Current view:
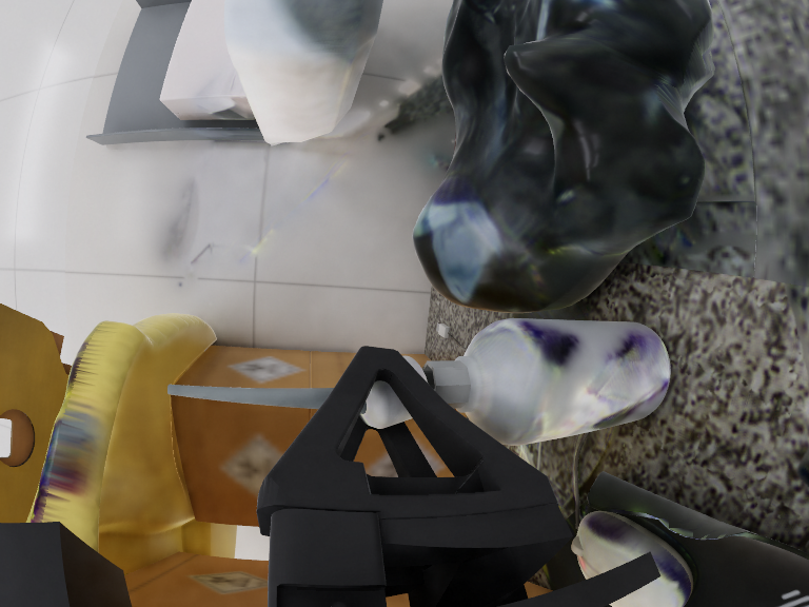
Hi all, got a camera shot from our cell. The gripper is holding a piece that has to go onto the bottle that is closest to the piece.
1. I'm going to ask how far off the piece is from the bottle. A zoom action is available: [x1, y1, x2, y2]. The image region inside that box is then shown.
[220, 260, 470, 510]
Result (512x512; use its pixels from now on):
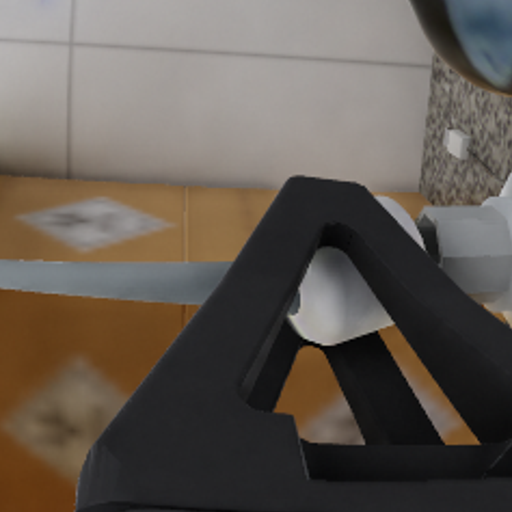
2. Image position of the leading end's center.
(389, 258)
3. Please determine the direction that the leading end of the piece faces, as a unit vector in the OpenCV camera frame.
[0.82, -0.11, 0.57]
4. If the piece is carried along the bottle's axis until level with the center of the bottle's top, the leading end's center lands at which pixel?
(425, 257)
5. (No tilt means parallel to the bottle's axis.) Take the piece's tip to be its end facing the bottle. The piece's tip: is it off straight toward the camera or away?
Away, by 17°.
